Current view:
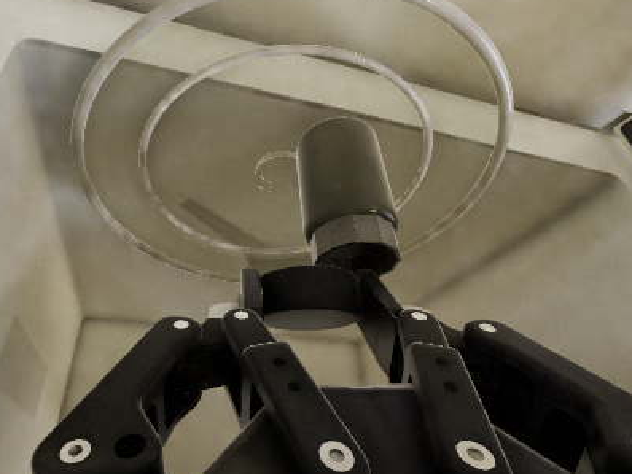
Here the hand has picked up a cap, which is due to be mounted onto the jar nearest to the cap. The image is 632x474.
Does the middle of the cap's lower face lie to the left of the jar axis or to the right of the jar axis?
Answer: Left
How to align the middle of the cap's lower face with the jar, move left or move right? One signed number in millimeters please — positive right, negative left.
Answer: +22.0
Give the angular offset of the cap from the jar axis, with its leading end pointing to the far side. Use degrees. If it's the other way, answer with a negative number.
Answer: -8.8
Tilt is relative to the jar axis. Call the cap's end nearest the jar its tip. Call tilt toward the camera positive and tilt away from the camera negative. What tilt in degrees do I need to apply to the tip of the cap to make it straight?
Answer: -8.8°
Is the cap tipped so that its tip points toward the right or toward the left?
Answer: Its tip points toward the right.
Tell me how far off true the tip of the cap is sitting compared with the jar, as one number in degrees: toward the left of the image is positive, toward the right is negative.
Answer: -2.8°
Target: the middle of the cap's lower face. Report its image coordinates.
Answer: (305, 281)
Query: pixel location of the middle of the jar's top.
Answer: (356, 264)
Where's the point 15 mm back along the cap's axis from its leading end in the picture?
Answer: (307, 316)
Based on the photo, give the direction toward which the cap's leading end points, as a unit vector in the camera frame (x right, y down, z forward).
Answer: [0.01, -0.92, 0.40]
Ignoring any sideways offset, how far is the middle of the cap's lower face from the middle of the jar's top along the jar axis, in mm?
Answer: 8.2 mm
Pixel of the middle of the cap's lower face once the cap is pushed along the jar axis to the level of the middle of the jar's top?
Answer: (304, 264)
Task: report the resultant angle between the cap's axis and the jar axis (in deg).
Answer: 9.2°
